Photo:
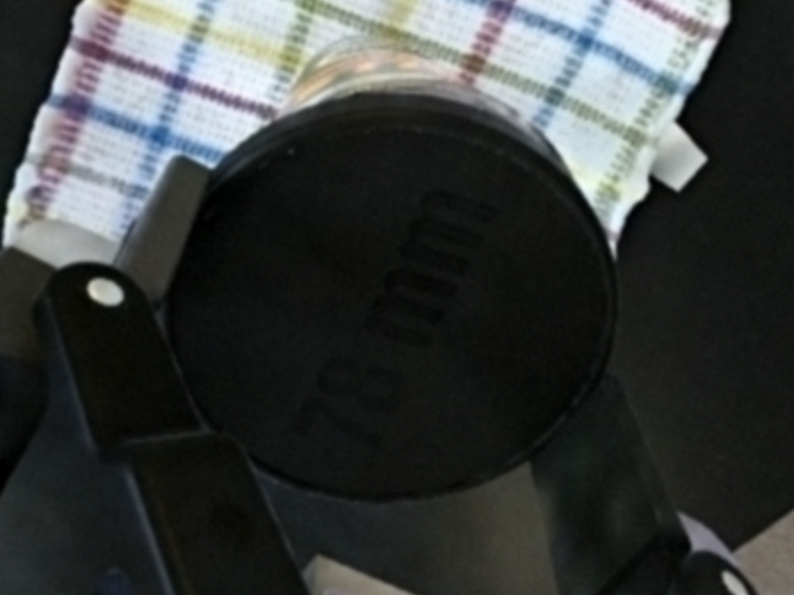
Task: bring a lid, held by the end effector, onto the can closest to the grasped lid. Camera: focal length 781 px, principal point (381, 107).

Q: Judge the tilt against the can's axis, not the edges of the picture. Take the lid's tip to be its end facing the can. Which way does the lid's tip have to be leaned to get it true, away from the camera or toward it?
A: Away
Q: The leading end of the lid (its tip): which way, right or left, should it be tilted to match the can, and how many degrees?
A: Left, 4°
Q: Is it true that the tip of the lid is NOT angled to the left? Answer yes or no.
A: yes
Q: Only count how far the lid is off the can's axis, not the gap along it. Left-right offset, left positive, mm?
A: 5.0 mm
